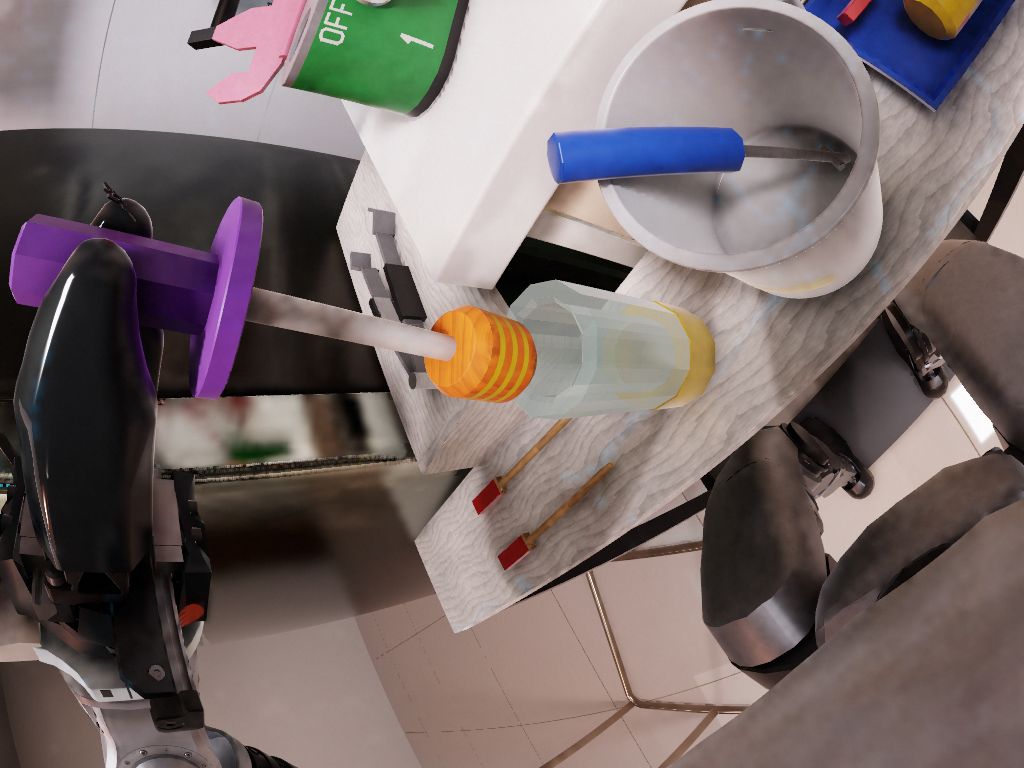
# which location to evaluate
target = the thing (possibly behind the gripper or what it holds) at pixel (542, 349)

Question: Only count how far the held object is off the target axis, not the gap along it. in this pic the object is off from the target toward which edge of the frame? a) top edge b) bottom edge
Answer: b

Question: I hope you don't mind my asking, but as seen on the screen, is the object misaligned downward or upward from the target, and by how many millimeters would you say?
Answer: Downward, 5 mm

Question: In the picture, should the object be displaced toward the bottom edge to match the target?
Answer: No

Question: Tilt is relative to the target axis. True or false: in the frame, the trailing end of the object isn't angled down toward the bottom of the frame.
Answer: True

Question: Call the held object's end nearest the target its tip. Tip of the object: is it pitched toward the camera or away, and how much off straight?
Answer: Away, 8°

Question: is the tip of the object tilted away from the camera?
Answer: yes
